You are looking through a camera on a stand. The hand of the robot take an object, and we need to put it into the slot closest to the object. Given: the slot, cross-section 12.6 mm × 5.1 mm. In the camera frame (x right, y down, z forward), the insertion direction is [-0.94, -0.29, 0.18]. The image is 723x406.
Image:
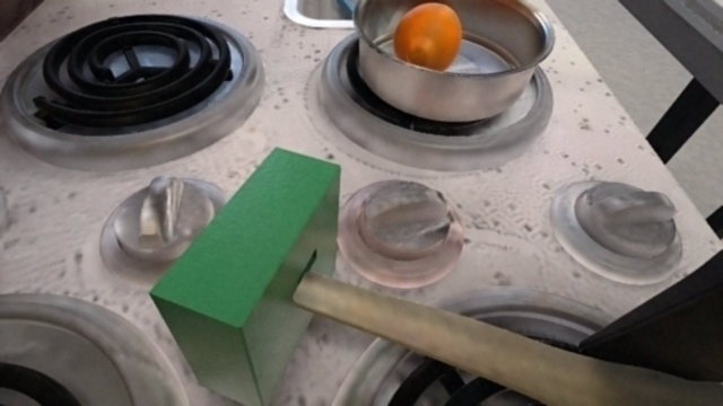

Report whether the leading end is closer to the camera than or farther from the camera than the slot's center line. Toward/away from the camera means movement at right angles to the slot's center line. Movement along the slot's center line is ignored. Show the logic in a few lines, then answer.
Leading end at [299, 287], slot at [307, 268]
Gap along the axis ≈ 0.5 mm
Pushed straight in, it lands at [297, 286]
Its miss has a component of 3.0 px closer to the camera
Scale that way ≈ 0.9 px/mm
Offset = 3.0 / 0.9 = 3.3 mm
Answer: closer

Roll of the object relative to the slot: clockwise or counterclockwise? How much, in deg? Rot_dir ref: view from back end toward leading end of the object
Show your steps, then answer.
Across its leading end, its midline runs from [291, 303] to [307, 271]
Matched to the slot, that would run from [291, 301] to [307, 273]
So it's rolled about 10° counterclockwise
Answer: counterclockwise, 10 deg
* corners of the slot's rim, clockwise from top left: [316, 247], [316, 257], [298, 290], [298, 280]
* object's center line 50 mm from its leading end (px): [473, 350]
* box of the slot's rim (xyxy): [298, 247, 316, 290]
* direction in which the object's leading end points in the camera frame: [-0.94, -0.29, 0.20]
